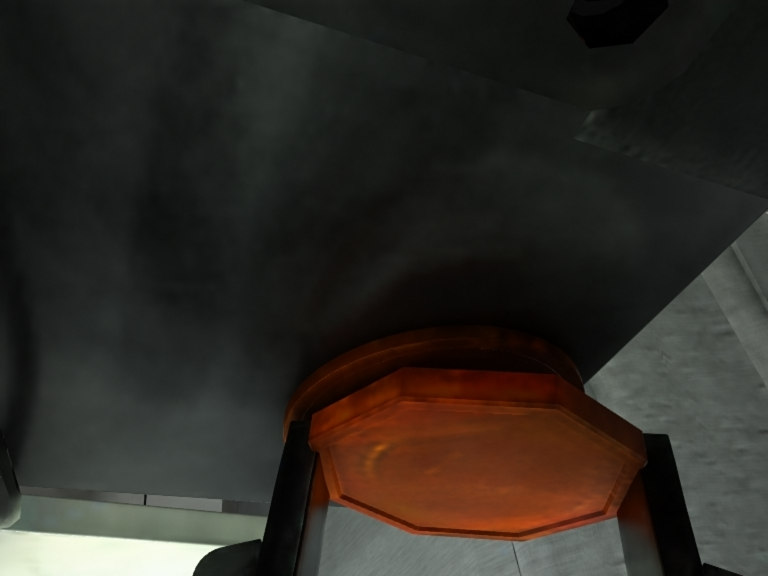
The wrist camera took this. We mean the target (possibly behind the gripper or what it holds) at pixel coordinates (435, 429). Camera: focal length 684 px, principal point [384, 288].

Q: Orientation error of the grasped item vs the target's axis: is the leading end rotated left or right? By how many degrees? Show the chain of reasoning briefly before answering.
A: Leading end at [471, 450]
10 mm back along its center line: [472, 496]
If it were straight, that would be at [481, 495]
The difference has a component of 9.1 px left
At about 5.02 px/mm, that's 9.1 / 5.02 = 1.8 mm
Its tail end leans asin(1.8 / 10) = 10° that way, so its leading end points right
Answer: 10° right

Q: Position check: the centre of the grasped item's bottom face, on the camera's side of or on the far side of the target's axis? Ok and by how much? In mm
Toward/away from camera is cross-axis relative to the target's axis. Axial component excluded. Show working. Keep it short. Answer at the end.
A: Leading end at [471, 450], target at [435, 429]
Gap along the axis ≈ 8.8 mm
Pushed straight on, it lands at [464, 414]
Its miss has a component of 9.9 px towards the camera
Scale that way ≈ 2.25 px/mm
Offset = 9.9 / 2.25 = 4.4 mm
Answer: 4.4 mm to the camera's side
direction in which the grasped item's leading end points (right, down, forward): [0.08, -0.77, 0.63]
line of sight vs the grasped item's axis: 64°
